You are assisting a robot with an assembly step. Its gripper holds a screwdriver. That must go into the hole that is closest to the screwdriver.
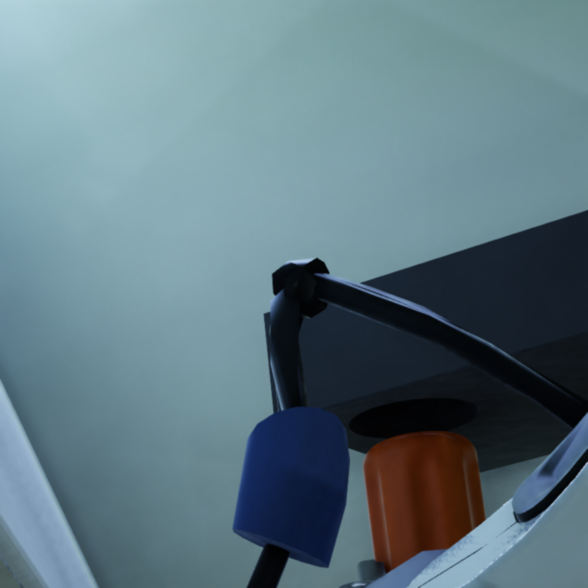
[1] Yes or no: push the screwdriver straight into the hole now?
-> Yes. It's lined up and straight, so guide it straight in.
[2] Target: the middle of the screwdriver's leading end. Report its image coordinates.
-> (417, 443)
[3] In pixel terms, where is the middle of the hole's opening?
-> (413, 418)
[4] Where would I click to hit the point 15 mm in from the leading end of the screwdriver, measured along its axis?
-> (424, 498)
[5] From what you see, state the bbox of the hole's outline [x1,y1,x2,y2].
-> [348, 398, 479, 438]
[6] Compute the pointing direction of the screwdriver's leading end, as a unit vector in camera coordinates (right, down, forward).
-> [-0.11, -0.93, 0.35]
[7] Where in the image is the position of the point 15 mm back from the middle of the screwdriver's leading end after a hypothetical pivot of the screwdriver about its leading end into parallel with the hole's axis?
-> (424, 498)
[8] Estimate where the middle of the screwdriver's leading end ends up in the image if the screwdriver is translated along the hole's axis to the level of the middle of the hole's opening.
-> (414, 419)
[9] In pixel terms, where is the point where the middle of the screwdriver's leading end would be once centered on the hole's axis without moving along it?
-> (417, 443)
